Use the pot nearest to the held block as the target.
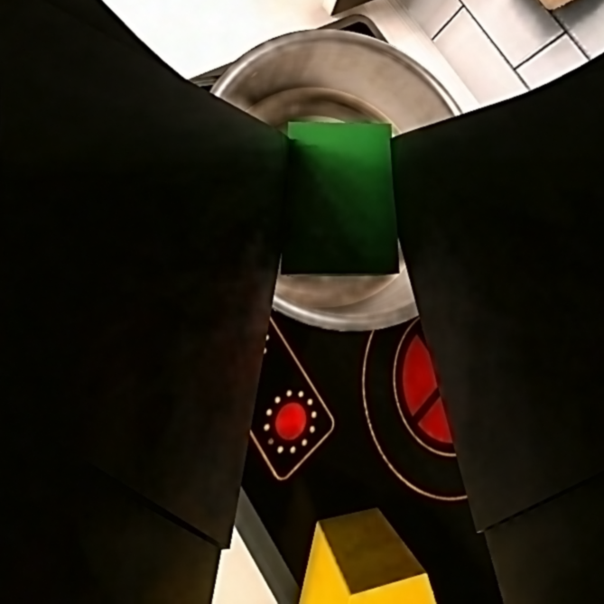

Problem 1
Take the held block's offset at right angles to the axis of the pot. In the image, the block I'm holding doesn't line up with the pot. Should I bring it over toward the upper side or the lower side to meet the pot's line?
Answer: upper
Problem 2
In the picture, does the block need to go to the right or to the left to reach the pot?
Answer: It needs to go to the right.
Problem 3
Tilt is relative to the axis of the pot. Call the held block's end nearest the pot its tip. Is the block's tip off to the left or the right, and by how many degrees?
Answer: The right, 15°
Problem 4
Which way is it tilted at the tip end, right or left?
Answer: right
